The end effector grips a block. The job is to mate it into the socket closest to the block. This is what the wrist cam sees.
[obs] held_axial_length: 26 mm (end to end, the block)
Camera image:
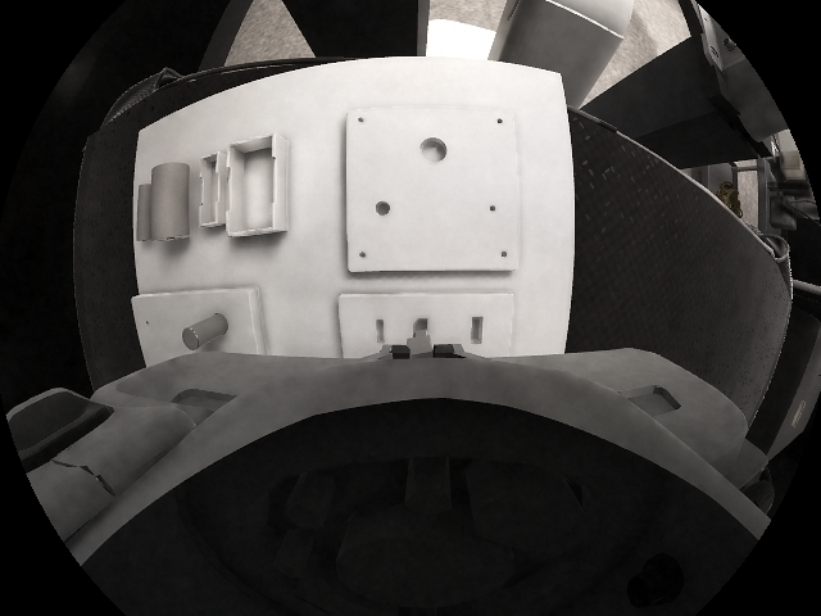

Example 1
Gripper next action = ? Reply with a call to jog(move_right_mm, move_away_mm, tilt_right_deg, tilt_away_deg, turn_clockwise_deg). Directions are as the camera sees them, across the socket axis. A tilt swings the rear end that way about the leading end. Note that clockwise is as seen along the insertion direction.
jog(-0.2, 1.9, 2, -12, 0)
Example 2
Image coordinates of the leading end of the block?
(422, 342)
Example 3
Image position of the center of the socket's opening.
(420, 332)
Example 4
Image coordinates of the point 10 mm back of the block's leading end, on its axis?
(422, 352)
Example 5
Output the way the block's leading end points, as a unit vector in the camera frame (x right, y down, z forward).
[0.02, -0.44, 0.90]
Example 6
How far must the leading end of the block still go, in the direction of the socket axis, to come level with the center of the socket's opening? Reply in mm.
Can't tell exactly at this size: roughly 16 to 36 mm. A closer look would help.
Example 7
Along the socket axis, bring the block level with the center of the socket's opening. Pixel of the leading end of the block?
(420, 329)
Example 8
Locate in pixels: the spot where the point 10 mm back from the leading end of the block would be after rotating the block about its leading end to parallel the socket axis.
(422, 349)
